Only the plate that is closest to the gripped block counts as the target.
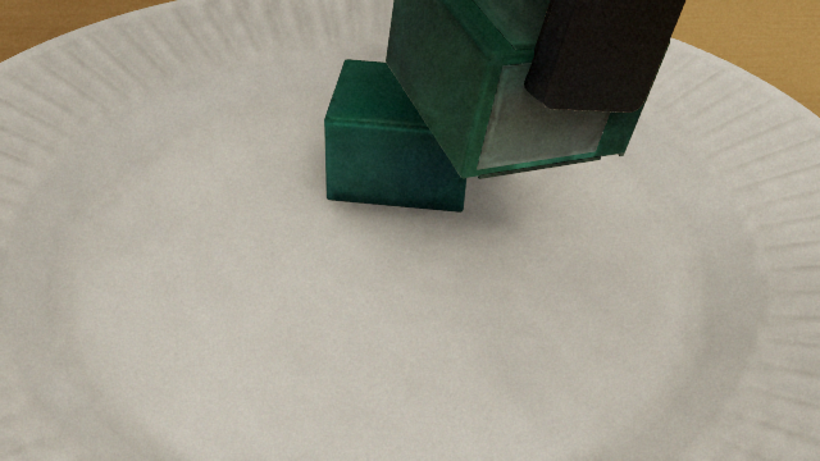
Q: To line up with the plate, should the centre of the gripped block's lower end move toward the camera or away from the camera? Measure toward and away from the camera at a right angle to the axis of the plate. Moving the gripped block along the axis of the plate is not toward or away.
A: toward
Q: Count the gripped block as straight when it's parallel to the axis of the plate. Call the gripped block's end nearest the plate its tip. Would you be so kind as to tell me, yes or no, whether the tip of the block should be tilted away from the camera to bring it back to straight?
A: No
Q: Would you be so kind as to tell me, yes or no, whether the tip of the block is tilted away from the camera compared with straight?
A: Yes
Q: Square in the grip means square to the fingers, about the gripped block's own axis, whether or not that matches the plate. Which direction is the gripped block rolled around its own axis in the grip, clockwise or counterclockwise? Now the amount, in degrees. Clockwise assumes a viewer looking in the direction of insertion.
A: 1.1 degrees clockwise
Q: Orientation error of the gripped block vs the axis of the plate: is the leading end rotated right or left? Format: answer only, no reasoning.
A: left
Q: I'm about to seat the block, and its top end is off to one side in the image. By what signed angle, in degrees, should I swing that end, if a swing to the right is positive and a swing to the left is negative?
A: -5.8°
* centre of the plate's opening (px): (388, 210)
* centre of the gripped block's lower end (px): (500, 110)
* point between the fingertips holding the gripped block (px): (515, 57)
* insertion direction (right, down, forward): [-0.04, 0.78, 0.62]
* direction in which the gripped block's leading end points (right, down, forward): [-0.14, 0.72, 0.68]
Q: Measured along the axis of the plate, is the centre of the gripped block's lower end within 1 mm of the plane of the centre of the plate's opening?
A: no
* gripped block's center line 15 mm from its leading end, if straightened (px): (508, 44)
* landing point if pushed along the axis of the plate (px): (488, 202)
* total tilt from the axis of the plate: 7.2 degrees
